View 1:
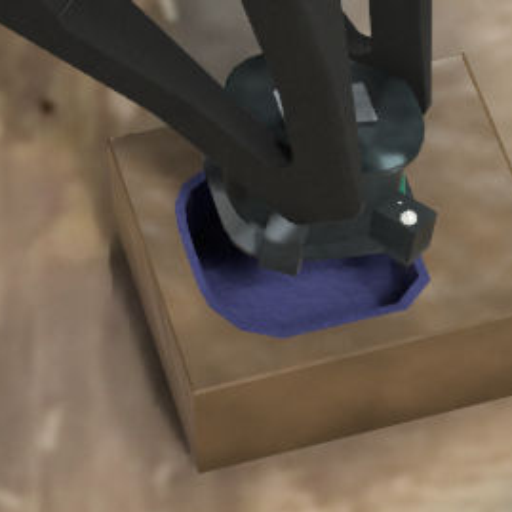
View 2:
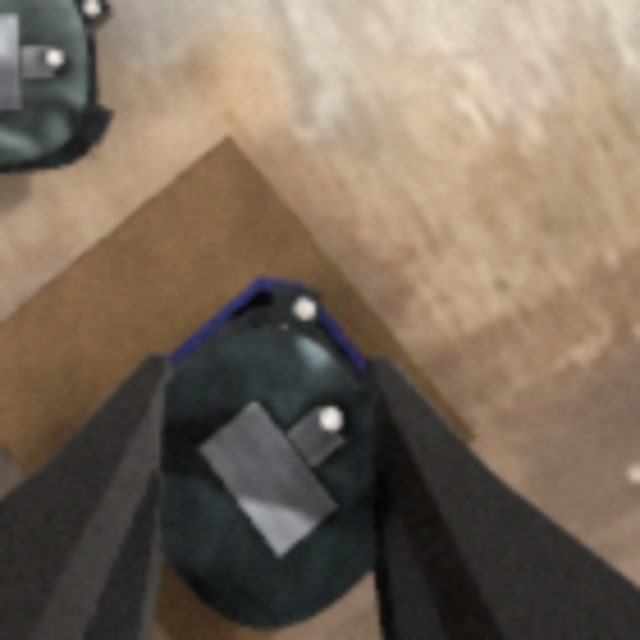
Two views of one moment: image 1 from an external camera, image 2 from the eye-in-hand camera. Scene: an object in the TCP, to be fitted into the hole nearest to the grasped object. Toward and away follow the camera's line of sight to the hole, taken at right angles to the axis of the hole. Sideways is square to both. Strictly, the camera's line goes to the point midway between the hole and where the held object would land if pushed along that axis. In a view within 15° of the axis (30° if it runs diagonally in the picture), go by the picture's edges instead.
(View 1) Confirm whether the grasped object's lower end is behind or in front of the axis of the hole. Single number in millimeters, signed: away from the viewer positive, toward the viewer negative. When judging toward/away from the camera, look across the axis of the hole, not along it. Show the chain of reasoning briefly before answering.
View 1: leading end at (310, 198), hole at (297, 238)
View 2: leading end at (276, 434), hole at (263, 429)
Let g be the gap along the axis, d the offset away from view 1's camera, and s the offset to the right in view 1
s ≈ 2.7 mm
In view 1 it looks 7.1 mm out along the axis: 0.61 g + 0.79 d = 7.1
In view 2 it looks 1.3 mm across the axis (right is positive): -1.0 d + 0.09 s = 1.3
Solving: g = 13.0 mm, d = -1.1 mm
=> -1.1
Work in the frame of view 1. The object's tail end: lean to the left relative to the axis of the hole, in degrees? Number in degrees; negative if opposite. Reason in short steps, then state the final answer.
Leading end at (310, 198)
10 mm back along its center line: (318, 158)
If it were straight, that would be at (310, 163)
The difference has a component of 8.9 px to the right
At about 5.67 px/mm, that's 8.9 / 5.67 = 1.6 mm
Its tail end leans asin(1.6 / 10) = 9° that way, so its leading end points to the left
=> -9
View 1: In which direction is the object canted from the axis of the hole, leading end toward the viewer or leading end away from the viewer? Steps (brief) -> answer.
If it were straight, the object would be seen about 38° from end-on
It's seen about 46° from end-on
Its tail end leans 46 - 38 = 8° away from the viewer, so its leading end points toward the viewer
=> toward
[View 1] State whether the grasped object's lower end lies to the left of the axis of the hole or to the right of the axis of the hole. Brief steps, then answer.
Leading end at (310, 198), hole at (297, 238)
Gap along the axis ≈ 13.0 mm
Pushed straight in, it lands at (312, 242)
Its miss has a component of 14.7 px to the right
Scale that way ≈ 5.5 px/mm
Offset = 14.7 / 5.5 = 2.7 mm
=> right
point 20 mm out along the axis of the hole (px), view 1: (295, 169)
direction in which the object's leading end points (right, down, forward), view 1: [-0.08, 0.67, 0.74]
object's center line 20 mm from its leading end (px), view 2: (277, 465)
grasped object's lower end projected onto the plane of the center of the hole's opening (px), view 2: (262, 412)
